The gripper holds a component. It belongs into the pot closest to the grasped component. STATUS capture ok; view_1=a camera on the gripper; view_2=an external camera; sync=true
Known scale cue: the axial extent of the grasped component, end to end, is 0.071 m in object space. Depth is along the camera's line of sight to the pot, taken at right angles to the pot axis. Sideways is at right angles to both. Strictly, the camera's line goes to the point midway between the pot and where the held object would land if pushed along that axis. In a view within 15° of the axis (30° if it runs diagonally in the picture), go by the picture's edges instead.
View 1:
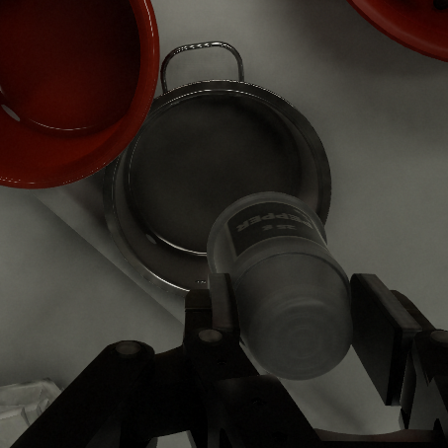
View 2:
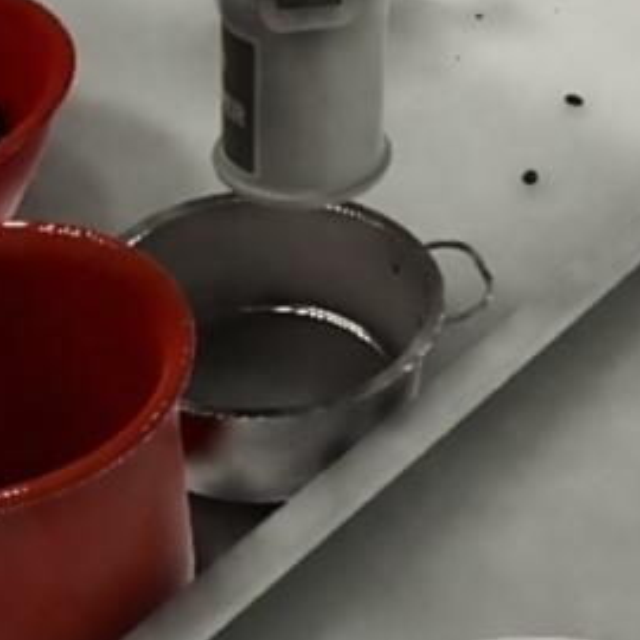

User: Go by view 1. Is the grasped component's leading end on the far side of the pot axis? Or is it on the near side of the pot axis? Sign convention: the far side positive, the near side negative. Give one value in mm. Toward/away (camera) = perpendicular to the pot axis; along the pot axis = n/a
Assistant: +17.8
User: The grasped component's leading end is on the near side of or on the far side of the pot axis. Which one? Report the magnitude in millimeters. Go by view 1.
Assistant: far side, 17.8 mm
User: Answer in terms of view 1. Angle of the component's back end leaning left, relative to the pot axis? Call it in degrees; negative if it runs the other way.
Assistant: +1
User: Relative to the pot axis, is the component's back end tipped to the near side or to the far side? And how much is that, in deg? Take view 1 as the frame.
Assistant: 0°
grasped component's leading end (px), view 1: (265, 248)
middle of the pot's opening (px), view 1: (216, 198)
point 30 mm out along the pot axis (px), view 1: (222, 219)
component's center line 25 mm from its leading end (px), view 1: (275, 273)
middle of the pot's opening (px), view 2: (258, 291)
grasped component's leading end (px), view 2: (301, 159)
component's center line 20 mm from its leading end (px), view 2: (302, 88)
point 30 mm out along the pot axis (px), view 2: (255, 194)
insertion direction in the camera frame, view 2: [0.08, 0.67, 0.74]
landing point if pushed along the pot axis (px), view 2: (300, 250)
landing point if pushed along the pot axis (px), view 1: (256, 225)
